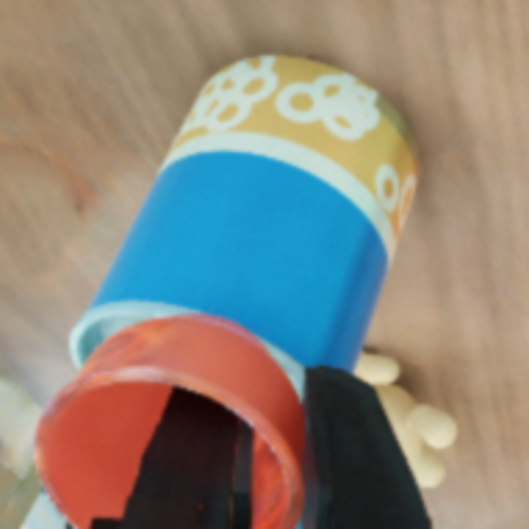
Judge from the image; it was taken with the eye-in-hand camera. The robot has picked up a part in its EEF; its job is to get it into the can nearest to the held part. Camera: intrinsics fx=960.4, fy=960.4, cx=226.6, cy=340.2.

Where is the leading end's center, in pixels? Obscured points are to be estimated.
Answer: (208, 370)
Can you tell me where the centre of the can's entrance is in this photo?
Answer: (199, 396)
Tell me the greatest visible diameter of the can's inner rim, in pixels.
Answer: 267 px
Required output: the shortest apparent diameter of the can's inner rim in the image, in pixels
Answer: 113 px
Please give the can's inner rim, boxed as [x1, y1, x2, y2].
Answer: [77, 316, 325, 463]
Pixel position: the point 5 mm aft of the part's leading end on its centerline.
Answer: (202, 386)
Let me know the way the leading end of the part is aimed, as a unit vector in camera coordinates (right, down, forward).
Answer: [0.22, -0.57, 0.79]
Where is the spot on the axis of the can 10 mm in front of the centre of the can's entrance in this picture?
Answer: (183, 434)
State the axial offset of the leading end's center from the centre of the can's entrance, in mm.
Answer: 7.9 mm
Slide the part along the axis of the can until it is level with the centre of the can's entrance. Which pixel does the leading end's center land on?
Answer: (222, 338)
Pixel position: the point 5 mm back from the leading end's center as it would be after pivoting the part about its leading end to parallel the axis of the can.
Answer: (199, 391)
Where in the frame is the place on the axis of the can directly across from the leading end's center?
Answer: (186, 426)
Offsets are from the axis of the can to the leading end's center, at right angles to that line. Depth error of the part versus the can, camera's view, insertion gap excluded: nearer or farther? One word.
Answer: nearer
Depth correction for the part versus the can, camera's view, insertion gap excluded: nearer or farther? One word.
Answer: farther
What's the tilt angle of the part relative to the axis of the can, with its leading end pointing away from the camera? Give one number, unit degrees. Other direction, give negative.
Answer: 23
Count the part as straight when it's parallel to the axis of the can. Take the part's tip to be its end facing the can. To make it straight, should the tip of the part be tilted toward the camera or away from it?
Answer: The tip should be tilted 23° toward the camera.
